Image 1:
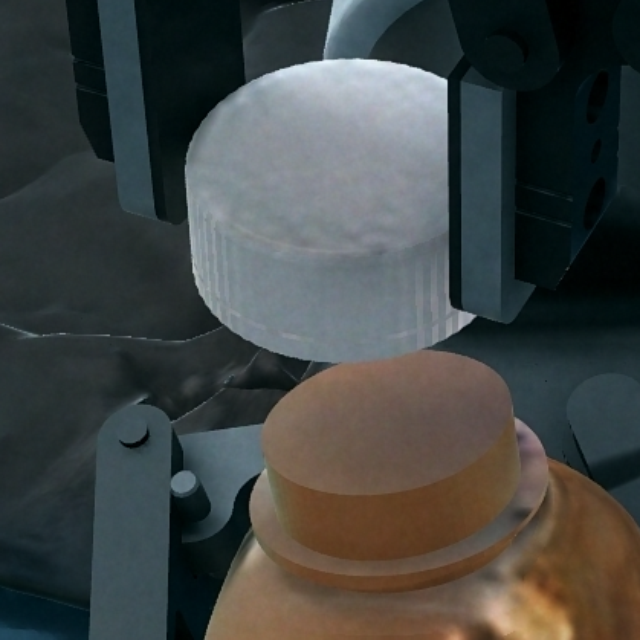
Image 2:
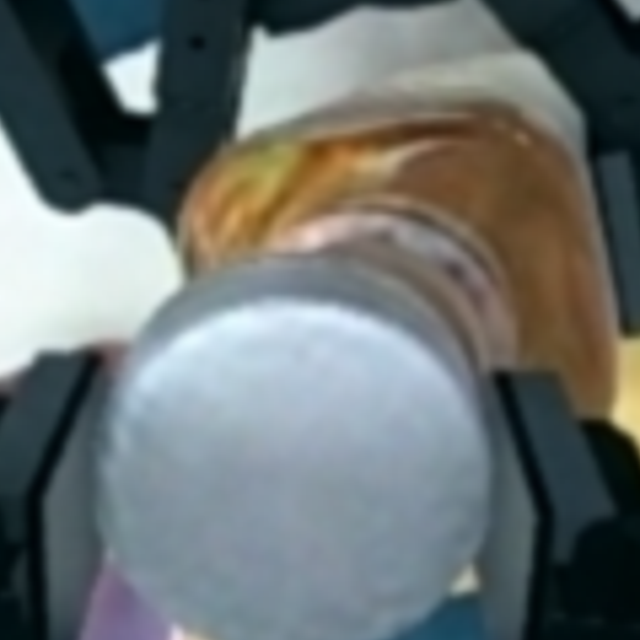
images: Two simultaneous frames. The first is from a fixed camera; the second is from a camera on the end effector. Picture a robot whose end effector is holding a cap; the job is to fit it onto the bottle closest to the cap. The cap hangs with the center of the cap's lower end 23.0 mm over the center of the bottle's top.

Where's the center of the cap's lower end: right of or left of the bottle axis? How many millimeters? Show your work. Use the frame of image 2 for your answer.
Leading end at [295, 426], bottle at [349, 386]
Gap along the axis ≈ 23.0 mm
Pushed straight on, it lands at [335, 372]
Its miss has a component of 14.8 px left
Scale that way ≈ 8.28 px/mm
Offset = 14.8 / 8.28 = 1.8 mm
So: 1.8 mm left
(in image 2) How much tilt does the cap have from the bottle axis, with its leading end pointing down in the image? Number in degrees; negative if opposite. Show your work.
Leading end at [295, 426]
10 mm back along its center line: [293, 464]
If it were straight, that would be at [274, 454]
The difference has a component of 9.8 px down in the image
At about 9.59 px/mm, that's 9.8 / 9.59 = 1.0 mm
Its back end leans asin(1.0 / 10) = 6° that way, so its leading end points up in the image
So: -6
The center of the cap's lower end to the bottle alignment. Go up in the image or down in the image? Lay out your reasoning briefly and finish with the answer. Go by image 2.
Leading end at [295, 426], bottle at [349, 386]
Gap along the axis ≈ 23.0 mm
Pushed straight on, it lands at [335, 372]
Its miss has a component of 13.7 px up in the image
Scale that way ≈ 8.12 px/mm
Offset = 13.7 / 8.12 = 1.7 mm
So: Down
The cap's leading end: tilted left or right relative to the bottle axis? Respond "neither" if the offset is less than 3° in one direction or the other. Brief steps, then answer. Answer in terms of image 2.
Leading end at [295, 426]
10 mm back along its center line: [293, 464]
If it were straight, that would be at [274, 454]
The difference has a component of 18.6 px right
At about 9.89 px/mm, that's 18.6 / 9.89 = 1.9 mm
Its back end leans asin(1.9 / 10) = 11° that way, so its leading end points left
So: Left
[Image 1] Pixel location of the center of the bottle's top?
[386, 420]
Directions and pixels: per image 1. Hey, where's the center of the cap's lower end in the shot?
[348, 258]
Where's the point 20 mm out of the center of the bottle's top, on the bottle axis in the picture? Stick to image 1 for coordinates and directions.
[360, 287]
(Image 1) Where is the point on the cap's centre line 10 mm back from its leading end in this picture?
[346, 196]
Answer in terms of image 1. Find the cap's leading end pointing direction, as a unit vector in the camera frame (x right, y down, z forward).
[0.07, 0.74, 0.67]
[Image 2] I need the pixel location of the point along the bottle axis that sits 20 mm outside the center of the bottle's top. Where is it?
[317, 434]
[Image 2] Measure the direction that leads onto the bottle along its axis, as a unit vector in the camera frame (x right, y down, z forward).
[0.21, -0.18, 0.96]
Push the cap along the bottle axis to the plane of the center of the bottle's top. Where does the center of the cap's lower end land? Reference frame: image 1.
[378, 411]
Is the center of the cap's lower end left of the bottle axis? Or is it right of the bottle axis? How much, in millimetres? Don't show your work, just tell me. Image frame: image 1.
0.7 mm left
